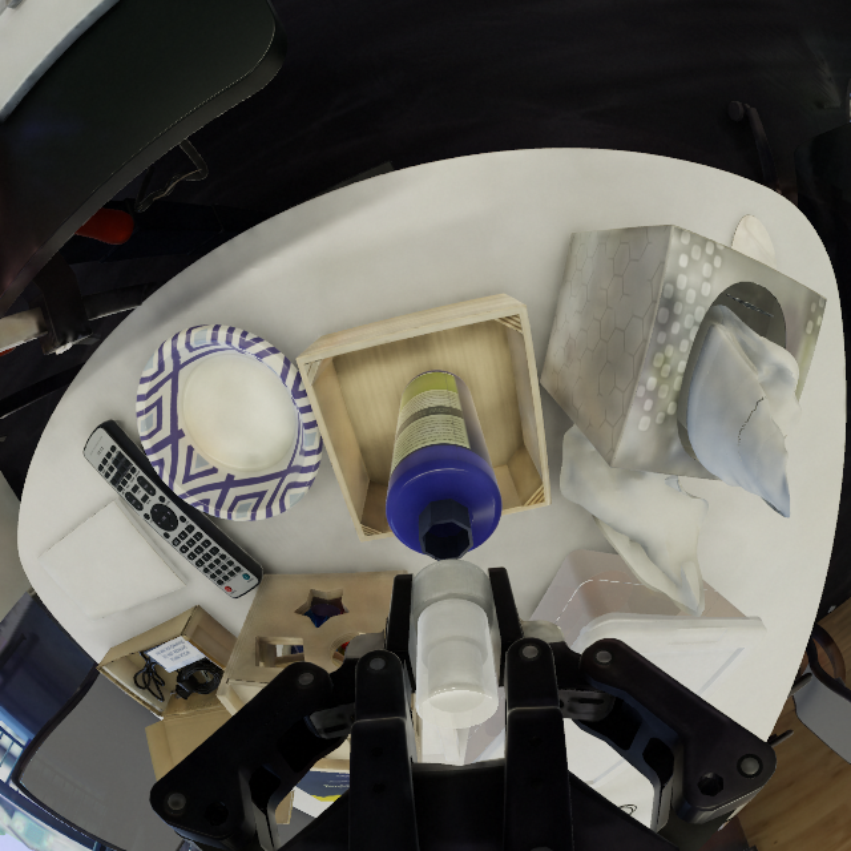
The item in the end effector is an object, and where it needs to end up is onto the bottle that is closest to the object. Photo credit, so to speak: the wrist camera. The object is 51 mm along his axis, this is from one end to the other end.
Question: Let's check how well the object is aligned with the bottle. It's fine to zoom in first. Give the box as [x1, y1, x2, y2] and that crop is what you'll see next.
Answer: [280, 490, 640, 850]
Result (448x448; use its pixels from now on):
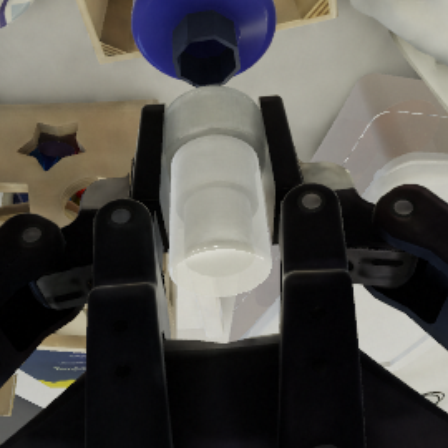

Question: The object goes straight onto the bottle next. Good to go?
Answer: No. Tilt the object's tail end 4.2° further from the camera, pivoting on its leading end. Move the object 3.0 mm nearer to the camera. Then slide it straight on.
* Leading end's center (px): (212, 123)
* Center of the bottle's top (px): (206, 63)
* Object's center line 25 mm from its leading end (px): (216, 188)
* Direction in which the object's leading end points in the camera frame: [0.01, -0.32, 0.95]
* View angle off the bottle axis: 38.5°
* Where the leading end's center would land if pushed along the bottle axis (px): (208, 70)
